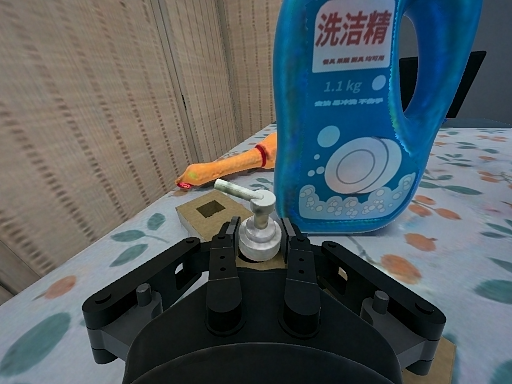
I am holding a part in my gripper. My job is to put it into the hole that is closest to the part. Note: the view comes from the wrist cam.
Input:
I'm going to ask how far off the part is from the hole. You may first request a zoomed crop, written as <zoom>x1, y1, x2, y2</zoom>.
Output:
<zoom>180, 140, 340, 300</zoom>
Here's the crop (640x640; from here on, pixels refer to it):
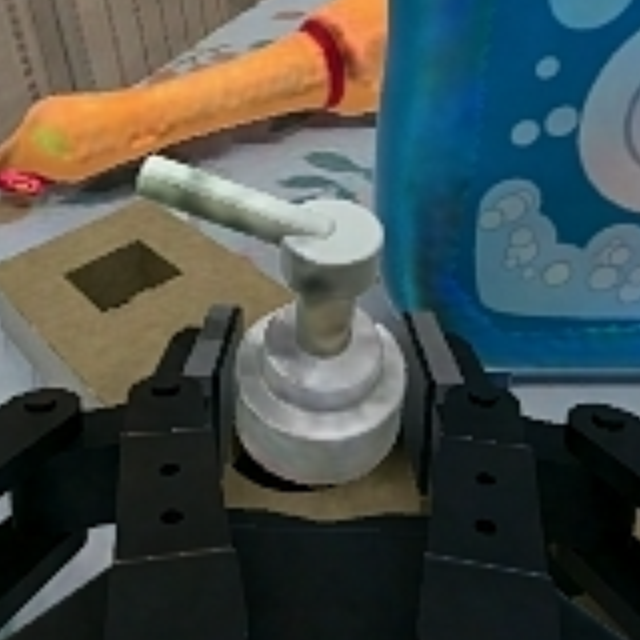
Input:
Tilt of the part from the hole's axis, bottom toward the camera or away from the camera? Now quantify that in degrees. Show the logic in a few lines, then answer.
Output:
If it were straight, the part would be seen about 43° from end-on
It's seen about 35° from end-on
Its top leans 43 - 35 = 8° toward the camera, so its bottom points away from the camera
So: away, 8°
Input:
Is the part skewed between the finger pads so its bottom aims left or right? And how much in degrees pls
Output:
left, 2°
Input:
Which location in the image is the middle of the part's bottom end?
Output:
[316, 411]
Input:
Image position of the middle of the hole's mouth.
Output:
[301, 421]
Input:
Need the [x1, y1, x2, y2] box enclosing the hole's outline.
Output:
[219, 362, 385, 492]
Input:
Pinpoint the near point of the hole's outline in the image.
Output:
[306, 492]
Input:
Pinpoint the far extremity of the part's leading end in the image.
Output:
[311, 346]
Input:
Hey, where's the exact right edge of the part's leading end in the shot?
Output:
[397, 408]
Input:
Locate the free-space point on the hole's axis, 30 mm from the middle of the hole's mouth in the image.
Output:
[292, 316]
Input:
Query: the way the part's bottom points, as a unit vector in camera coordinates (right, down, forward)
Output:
[-0.04, 0.78, 0.63]
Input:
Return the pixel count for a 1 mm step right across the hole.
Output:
4.5
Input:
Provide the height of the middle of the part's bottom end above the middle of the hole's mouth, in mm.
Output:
3.0 mm
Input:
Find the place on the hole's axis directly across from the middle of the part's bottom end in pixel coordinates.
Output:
[300, 411]
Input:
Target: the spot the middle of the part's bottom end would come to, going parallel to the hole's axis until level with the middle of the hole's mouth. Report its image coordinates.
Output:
[317, 420]
